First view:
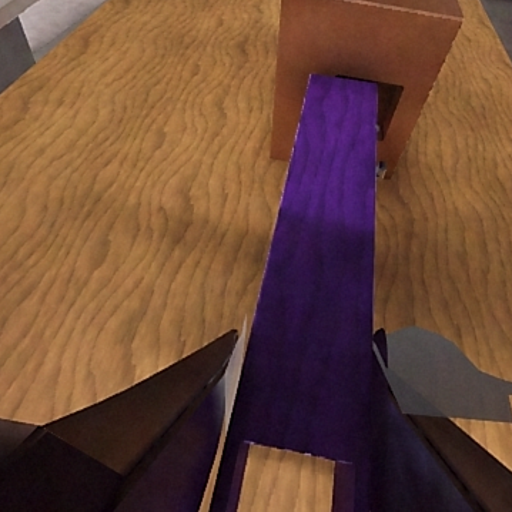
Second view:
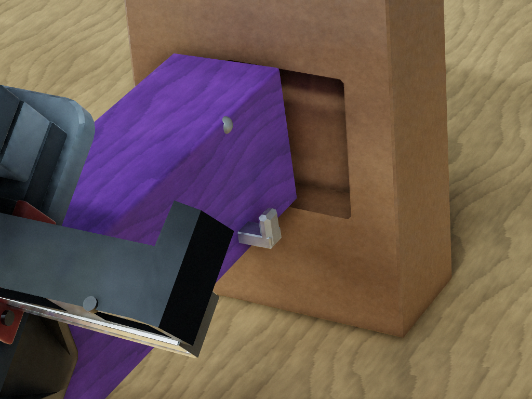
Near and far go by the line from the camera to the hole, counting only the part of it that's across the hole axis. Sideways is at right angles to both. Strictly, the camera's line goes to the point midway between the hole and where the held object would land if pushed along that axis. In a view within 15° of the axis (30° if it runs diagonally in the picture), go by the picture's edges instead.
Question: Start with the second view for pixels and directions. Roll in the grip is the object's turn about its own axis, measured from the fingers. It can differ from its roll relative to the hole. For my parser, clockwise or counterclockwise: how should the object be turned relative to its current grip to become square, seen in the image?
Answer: clockwise
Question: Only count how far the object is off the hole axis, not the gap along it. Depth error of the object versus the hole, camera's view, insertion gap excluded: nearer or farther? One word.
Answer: farther
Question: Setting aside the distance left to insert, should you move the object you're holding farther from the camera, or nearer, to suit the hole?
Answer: Nearer
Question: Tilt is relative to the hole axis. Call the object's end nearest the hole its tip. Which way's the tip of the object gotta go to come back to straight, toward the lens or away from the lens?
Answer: Away
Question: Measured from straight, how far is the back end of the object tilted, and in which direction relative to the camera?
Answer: 2°, away from the camera
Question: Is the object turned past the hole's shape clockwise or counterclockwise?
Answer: counterclockwise
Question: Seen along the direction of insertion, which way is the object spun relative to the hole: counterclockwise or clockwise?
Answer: It's spun counterclockwise.
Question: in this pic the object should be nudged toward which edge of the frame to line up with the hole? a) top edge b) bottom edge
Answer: b
